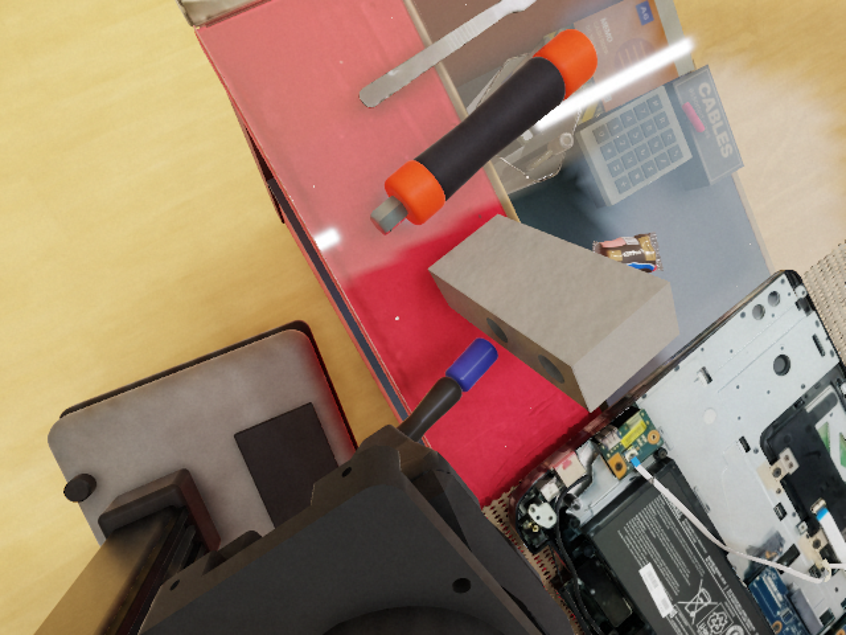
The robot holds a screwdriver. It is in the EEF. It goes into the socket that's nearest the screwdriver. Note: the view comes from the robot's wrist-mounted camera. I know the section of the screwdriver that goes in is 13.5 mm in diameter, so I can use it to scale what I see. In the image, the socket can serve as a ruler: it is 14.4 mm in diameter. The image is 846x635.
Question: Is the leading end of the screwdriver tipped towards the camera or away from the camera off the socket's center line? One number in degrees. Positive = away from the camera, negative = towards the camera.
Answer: 13
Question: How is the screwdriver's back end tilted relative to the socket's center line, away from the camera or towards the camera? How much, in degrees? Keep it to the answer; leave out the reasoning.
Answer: 13° towards
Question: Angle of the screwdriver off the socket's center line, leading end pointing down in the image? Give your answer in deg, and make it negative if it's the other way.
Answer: -7
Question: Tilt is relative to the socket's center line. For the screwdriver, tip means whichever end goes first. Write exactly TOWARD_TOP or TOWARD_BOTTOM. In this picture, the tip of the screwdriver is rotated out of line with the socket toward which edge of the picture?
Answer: TOWARD_TOP
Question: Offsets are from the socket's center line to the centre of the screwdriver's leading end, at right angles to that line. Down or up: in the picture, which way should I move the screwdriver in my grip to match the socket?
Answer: up
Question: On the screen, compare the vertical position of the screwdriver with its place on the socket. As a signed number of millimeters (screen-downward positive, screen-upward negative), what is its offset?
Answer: +3.2 mm
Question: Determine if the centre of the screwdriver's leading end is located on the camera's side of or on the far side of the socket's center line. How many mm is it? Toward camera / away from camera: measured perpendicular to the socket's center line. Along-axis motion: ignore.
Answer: Hard to tell from this view: somewhere between 4.0 mm to the camera's side and 6.0 mm to the far side. A closer look or another angle would help.
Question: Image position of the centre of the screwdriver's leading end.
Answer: (488, 347)
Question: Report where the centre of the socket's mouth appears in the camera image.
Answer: (497, 330)
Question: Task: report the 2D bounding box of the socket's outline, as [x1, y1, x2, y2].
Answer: [486, 317, 508, 342]
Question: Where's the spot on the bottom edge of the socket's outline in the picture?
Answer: (507, 342)
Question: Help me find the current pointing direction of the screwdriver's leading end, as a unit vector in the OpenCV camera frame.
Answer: [0.66, -0.65, 0.38]
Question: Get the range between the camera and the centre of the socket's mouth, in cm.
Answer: 22.5 cm
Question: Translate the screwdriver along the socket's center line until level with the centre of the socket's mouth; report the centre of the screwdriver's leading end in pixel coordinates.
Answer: (500, 336)
